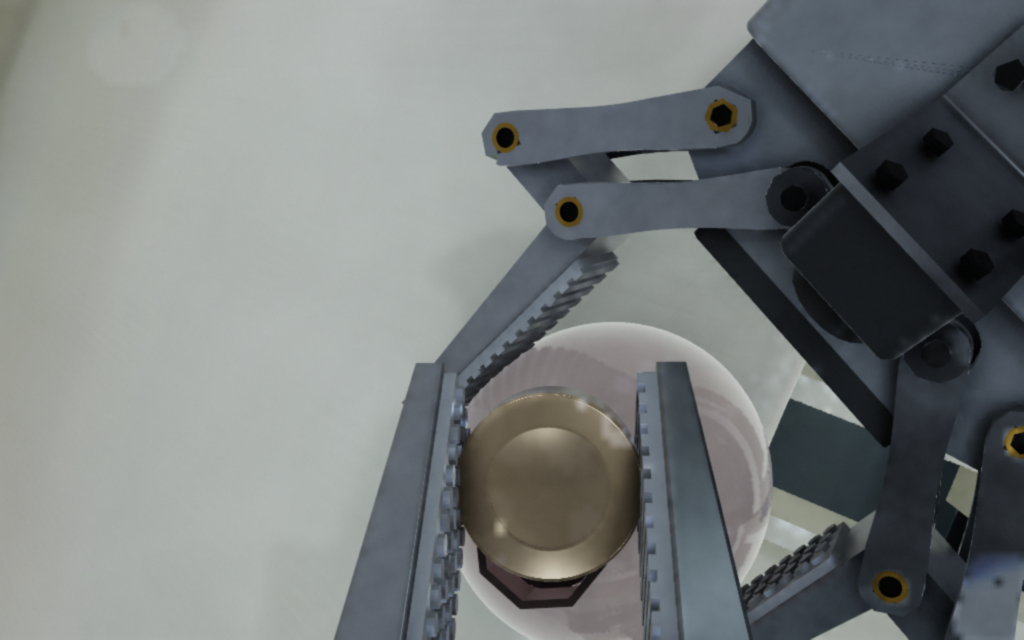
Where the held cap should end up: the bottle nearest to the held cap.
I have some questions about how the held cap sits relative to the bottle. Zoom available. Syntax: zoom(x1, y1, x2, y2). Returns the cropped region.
zoom(270, 170, 740, 640)
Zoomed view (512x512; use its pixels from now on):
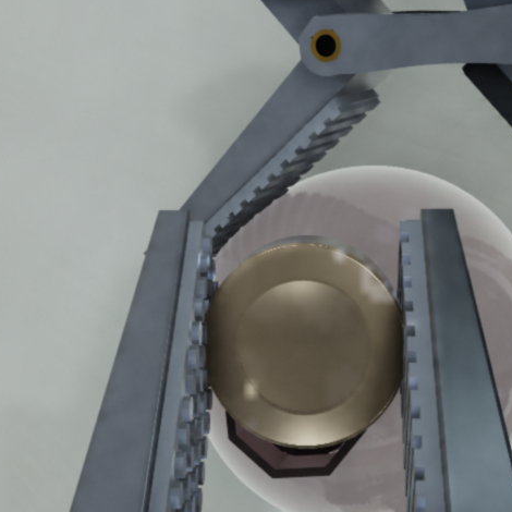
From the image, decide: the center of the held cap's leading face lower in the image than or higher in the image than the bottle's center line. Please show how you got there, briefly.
Leading end at [308, 329], bottle at [293, 405]
Gap along the axis ≈ 2.6 mm
Pushed straight on, it lands at [311, 327]
Its miss has a component of 78.5 px up in the image
Scale that way ≈ 6.42 px/mm
Offset = 78.5 / 6.42 = 12.2 mm
Final answer: higher
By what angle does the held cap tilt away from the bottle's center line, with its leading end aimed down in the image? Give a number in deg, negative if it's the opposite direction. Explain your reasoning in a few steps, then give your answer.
Leading end at [308, 329]
10 mm back along its center line: [305, 340]
If it were straight, that would be at [294, 338]
The difference has a component of 2.4 px down in the image
At about 6.95 px/mm, that's 2.4 / 6.95 = 0.3 mm
Its back end leans asin(0.3 / 10) = 2° that way, so its leading end points up in the image
Final answer: -2
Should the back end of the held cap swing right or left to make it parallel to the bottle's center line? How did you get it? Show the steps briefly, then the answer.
Leading end at [308, 329]
10 mm back along its center line: [305, 340]
If it were straight, that would be at [294, 338]
The difference has a component of 10.9 px right
At about 6.77 px/mm, that's 10.9 / 6.77 = 1.6 mm
Its back end leans asin(1.6 / 10) = 9° that way, so its leading end points left
Final answer: left
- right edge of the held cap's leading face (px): [403, 330]
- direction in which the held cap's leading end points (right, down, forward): [0.08, 0.00, 1.00]
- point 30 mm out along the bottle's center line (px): [242, 450]
